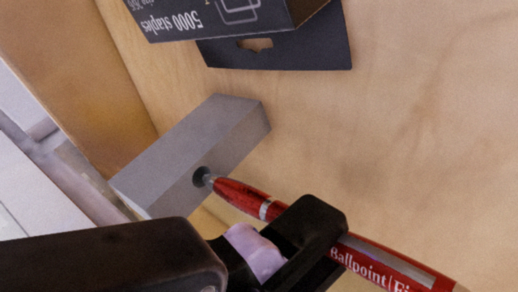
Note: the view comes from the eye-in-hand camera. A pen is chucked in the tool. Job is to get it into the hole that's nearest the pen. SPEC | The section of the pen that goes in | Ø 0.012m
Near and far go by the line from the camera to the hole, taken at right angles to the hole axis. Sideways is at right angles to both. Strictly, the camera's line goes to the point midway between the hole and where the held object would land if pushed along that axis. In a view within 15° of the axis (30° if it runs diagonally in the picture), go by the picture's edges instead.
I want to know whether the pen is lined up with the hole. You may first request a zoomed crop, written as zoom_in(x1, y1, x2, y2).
zoom_in(180, 120, 280, 220)
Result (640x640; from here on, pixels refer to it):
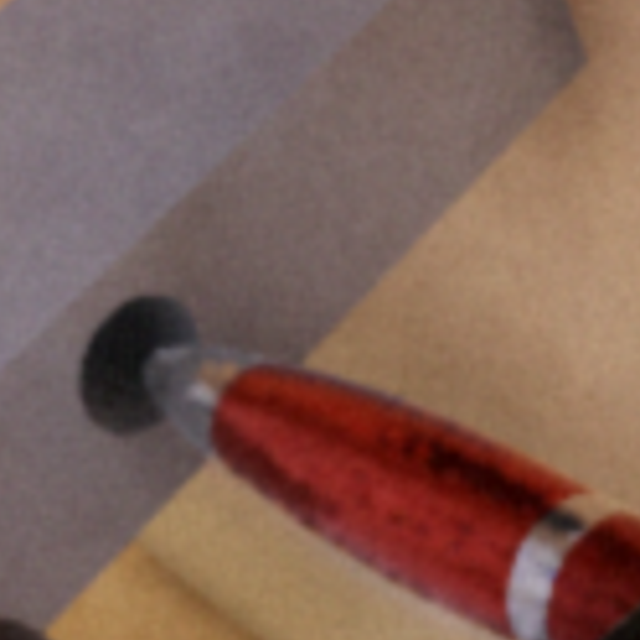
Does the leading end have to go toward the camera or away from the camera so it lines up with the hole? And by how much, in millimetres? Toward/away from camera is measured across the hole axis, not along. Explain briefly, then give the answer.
Leading end at [160, 368], hole at [141, 365]
Gap along the axis ≈ 2.7 mm
Pushed straight in, it lands at [141, 359]
Its miss has a component of 1.9 px toward the camera
Scale that way ≈ 8.37 px/mm
Offset = 1.9 / 8.37 = 0.2 mm
Answer: away, 0.2 mm
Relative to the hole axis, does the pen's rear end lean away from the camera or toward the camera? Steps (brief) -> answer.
If it were straight, the pen would be seen about 42° from end-on
It's seen about 37° from end-on
Its rear end leans 42 - 37 = 5° toward the camera, so its leading end points away from the camera
Answer: toward
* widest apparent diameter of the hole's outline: 149 px
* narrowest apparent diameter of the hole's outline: 109 px
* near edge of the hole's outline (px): [89, 340]
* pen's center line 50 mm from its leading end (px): [541, 559]
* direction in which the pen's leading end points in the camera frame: [-0.67, -0.20, 0.71]
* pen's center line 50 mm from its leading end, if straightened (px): [574, 569]
